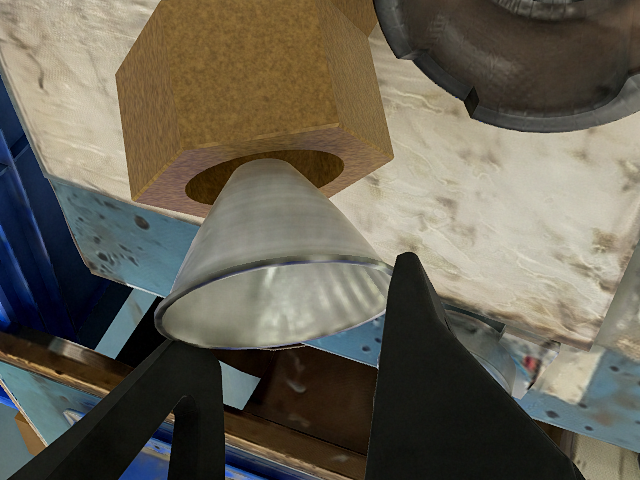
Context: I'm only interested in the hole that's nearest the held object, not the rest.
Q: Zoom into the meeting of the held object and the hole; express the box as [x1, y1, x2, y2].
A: [70, 70, 420, 420]
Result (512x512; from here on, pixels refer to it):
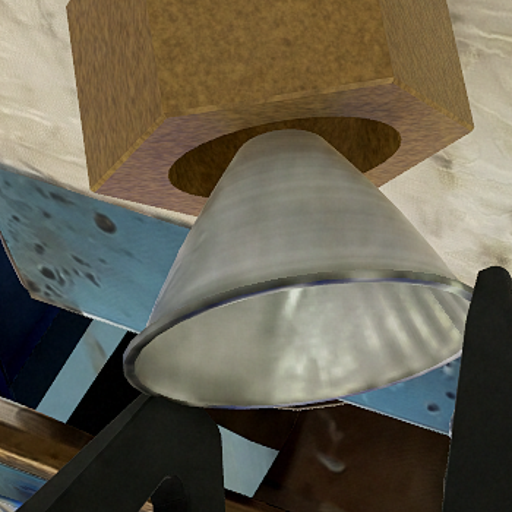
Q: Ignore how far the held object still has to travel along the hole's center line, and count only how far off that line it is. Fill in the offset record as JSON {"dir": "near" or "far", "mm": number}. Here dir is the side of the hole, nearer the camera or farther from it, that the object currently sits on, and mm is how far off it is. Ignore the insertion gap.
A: {"dir": "near", "mm": 10.8}
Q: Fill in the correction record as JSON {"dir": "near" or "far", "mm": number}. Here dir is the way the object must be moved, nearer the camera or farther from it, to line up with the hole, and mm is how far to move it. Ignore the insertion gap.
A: {"dir": "far", "mm": 10.8}
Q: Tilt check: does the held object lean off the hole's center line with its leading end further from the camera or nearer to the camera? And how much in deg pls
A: further, 11.7°
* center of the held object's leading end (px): (282, 154)
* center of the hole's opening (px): (286, 161)
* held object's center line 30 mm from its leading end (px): (310, 345)
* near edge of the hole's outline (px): (279, 121)
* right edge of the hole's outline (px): (401, 142)
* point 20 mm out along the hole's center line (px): (308, 284)
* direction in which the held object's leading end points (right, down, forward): [-0.16, -0.90, 0.41]
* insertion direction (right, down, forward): [-0.18, -0.96, 0.21]
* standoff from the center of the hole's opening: 0.0023 m
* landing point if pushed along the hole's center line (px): (279, 139)
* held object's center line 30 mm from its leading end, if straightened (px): (317, 354)
